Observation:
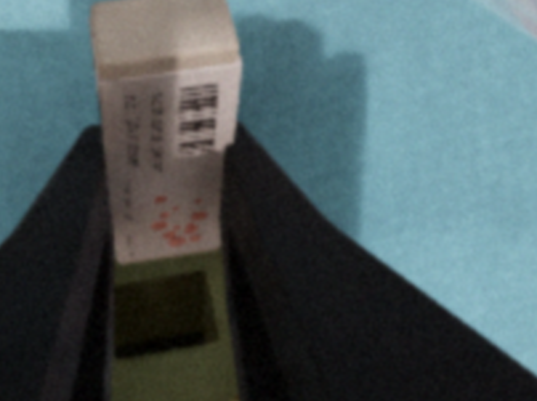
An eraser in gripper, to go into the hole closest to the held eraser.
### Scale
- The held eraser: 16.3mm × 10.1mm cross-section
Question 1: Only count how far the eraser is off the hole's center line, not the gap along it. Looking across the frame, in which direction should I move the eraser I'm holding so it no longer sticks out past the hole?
To the left.

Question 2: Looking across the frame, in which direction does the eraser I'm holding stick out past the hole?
To the right.

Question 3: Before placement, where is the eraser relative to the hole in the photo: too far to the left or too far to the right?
It's too far to the right.

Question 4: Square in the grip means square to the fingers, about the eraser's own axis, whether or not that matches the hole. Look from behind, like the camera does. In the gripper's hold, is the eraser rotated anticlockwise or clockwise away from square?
It's rotated anticlockwise by 7 degrees.

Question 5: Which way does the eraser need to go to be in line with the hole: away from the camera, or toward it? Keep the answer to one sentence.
It needs to go toward the camera.

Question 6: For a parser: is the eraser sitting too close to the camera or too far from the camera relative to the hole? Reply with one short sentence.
It is too far from the camera.
